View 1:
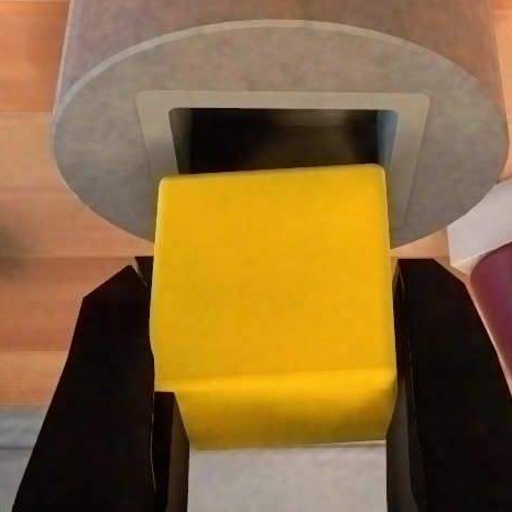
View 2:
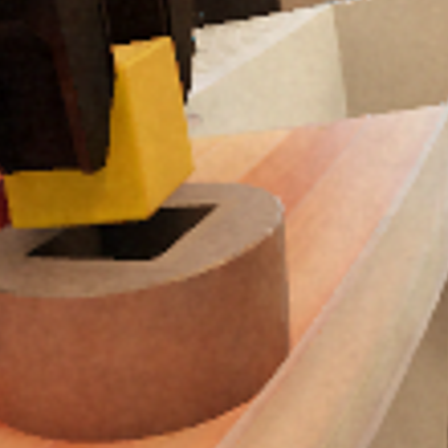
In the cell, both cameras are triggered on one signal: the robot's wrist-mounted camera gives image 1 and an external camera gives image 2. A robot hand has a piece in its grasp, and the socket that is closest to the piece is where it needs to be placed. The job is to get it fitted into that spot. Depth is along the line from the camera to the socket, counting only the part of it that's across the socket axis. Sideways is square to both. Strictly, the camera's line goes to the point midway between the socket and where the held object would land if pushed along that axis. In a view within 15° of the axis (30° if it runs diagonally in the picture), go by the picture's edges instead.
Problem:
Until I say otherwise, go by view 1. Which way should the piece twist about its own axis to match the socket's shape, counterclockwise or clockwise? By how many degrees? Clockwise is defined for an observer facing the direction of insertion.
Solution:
clockwise, 6.9 degrees

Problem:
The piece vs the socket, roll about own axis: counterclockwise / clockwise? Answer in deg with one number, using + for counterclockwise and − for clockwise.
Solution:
6.9

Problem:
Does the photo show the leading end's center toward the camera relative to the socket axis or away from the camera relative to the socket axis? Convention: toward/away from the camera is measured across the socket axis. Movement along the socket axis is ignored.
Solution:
away

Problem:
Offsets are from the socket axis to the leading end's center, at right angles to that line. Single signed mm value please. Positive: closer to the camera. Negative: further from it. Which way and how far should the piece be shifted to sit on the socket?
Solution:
3.0

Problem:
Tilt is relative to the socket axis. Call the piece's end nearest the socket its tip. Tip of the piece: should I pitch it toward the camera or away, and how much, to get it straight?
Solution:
Away, 1.5°
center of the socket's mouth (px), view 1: (284, 168)
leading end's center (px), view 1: (284, 216)
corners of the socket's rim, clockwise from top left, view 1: (167, 107), (399, 109), (380, 217), (186, 218)
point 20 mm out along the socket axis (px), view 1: (283, 296)
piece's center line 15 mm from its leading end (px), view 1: (284, 315)
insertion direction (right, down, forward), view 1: [-0.05, -0.85, 0.52]
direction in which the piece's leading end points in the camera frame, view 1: [-0.05, -0.86, 0.50]
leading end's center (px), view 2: (107, 202)
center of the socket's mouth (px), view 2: (123, 231)
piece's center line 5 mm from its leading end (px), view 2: (103, 178)
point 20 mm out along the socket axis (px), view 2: (110, 135)
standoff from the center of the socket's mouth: 0.63 cm
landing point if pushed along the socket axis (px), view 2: (110, 231)
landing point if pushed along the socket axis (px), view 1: (284, 178)
